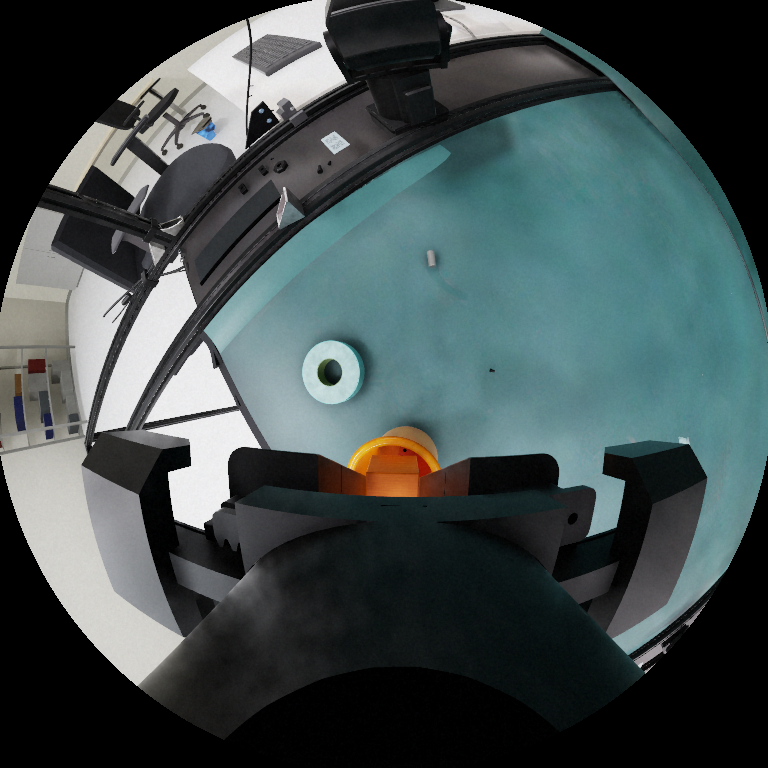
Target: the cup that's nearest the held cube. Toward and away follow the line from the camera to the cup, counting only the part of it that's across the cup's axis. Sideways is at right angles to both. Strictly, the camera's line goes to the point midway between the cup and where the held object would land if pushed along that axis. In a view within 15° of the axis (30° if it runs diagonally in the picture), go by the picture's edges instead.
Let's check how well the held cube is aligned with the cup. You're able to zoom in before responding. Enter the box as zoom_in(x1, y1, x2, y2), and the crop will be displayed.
zoom_in(300, 380, 490, 570)
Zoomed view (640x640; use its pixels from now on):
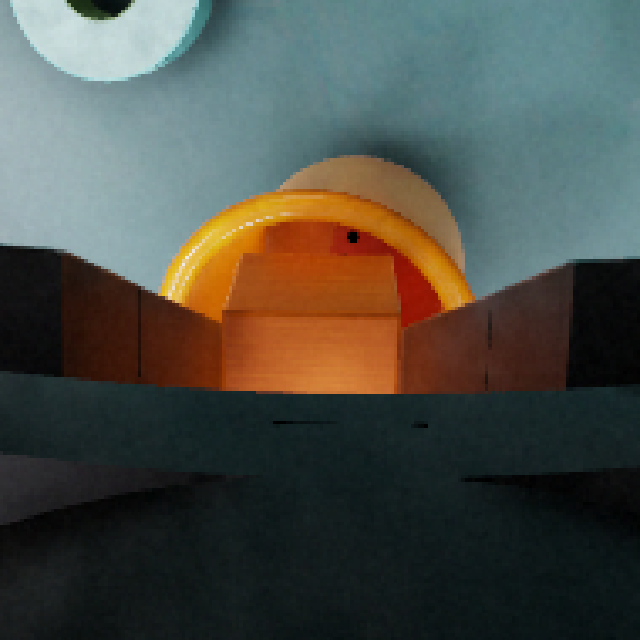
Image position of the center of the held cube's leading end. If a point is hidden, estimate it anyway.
(314, 320)
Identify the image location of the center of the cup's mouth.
(312, 354)
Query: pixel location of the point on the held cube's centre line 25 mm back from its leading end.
(310, 390)
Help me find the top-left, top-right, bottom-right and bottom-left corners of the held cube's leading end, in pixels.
(239, 250), (392, 253), (386, 385), (241, 382)
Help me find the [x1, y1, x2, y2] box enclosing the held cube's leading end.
[239, 250, 392, 385]
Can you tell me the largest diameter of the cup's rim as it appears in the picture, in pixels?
285 px
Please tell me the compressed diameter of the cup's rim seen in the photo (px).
251 px
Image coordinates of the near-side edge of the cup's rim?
(371, 232)
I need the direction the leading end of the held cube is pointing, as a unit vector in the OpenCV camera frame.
[0.06, -0.09, 0.99]
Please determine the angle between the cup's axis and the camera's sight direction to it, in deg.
27°
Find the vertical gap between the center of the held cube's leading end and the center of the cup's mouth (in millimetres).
2.4 mm
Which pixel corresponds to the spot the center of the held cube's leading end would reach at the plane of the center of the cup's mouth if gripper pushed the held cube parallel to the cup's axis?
(317, 315)
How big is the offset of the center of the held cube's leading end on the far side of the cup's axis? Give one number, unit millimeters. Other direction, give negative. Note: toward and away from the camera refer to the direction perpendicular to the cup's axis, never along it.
-7.4
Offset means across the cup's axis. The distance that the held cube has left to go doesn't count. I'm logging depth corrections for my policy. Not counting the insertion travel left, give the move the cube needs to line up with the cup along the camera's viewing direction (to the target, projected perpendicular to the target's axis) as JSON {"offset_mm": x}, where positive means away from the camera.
{"offset_mm": 7.4}
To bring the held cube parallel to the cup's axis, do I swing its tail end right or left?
left
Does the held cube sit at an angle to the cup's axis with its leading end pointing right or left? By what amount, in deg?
left, 9°
